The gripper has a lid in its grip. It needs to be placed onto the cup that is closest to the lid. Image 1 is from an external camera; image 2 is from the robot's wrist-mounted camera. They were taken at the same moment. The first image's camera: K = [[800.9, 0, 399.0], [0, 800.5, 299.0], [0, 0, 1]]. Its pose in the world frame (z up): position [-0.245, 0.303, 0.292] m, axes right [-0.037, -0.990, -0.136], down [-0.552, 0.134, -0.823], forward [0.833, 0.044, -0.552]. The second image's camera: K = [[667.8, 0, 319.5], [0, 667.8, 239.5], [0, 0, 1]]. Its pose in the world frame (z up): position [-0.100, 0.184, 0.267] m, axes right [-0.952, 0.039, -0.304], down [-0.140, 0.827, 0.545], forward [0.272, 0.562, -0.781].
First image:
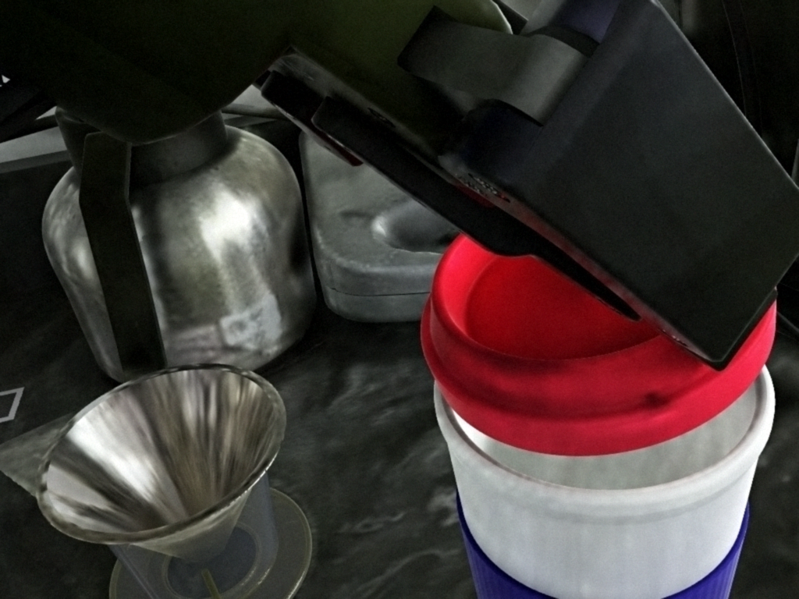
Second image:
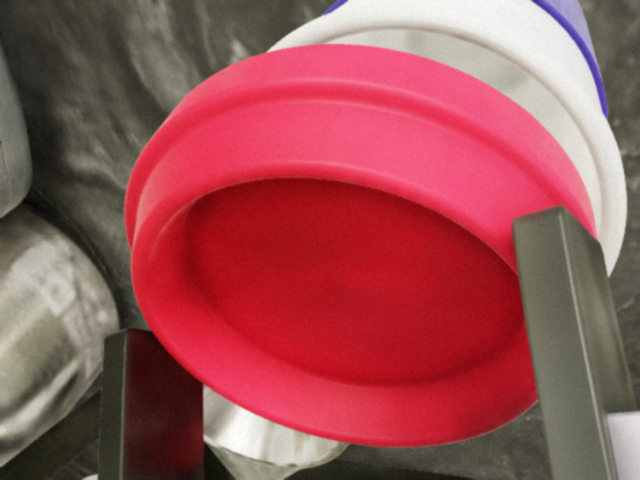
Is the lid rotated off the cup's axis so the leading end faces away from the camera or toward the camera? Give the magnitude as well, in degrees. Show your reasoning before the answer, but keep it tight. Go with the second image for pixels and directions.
If it were straight, the lid would be seen about 38° from end-on
It's seen about 46° from end-on
Its rear end leans 46 - 38 = 8° away from the camera, so its leading end points toward the camera
So: Toward, 8 deg

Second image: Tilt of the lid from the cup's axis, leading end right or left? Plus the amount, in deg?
Left, 7 deg
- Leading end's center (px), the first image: (592, 324)
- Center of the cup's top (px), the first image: (595, 374)
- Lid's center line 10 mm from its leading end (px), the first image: (586, 296)
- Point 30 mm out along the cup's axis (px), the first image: (595, 283)
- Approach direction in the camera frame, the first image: [0.14, 0.82, 0.55]
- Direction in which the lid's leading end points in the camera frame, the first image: [0.30, 0.75, 0.59]
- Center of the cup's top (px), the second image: (400, 219)
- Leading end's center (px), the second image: (358, 246)
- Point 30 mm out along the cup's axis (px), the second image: (365, 305)
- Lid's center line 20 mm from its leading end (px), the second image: (337, 322)
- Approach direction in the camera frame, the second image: [0.30, -0.55, 0.78]
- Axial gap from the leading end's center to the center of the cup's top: 12.8 mm
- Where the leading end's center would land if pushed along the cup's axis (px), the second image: (373, 214)
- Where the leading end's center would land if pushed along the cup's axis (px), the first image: (592, 360)

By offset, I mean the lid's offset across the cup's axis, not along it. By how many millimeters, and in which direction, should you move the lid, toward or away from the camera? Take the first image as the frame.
6.0 mm toward the camera
